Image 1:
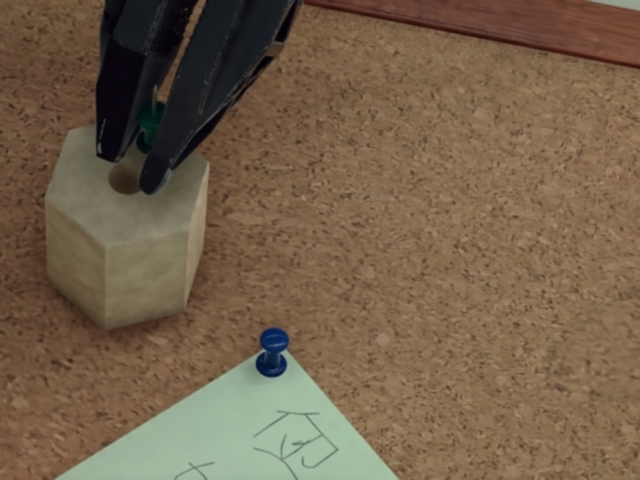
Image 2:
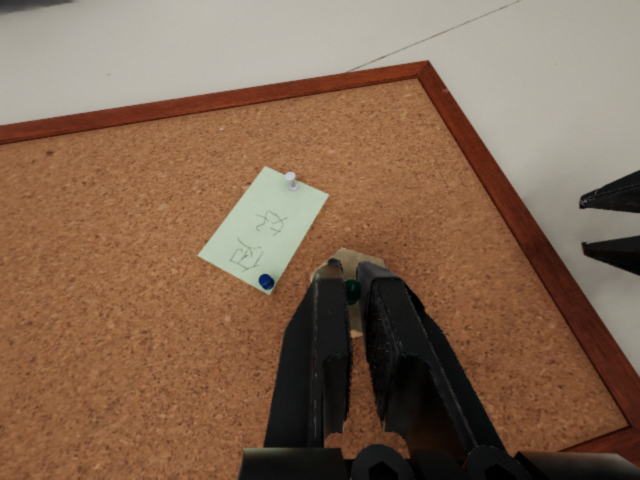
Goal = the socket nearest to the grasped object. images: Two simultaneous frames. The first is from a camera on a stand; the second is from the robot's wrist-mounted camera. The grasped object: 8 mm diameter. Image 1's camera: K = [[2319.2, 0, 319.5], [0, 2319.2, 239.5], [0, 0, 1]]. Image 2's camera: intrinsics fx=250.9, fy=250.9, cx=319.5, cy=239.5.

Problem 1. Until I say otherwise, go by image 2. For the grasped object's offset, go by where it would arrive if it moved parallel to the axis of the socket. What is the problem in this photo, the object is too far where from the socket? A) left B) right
A
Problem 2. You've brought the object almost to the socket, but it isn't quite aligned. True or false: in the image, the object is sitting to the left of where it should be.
True
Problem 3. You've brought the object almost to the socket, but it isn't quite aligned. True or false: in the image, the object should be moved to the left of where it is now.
False
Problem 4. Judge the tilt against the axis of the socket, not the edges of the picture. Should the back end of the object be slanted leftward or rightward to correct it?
It should be slanted rightward.
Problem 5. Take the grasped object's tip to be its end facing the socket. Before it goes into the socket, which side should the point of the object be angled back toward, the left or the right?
It should be angled back toward the left.
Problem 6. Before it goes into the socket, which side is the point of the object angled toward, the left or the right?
It's angled toward the right.
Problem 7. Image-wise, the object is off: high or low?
Low
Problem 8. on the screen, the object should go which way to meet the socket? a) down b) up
b
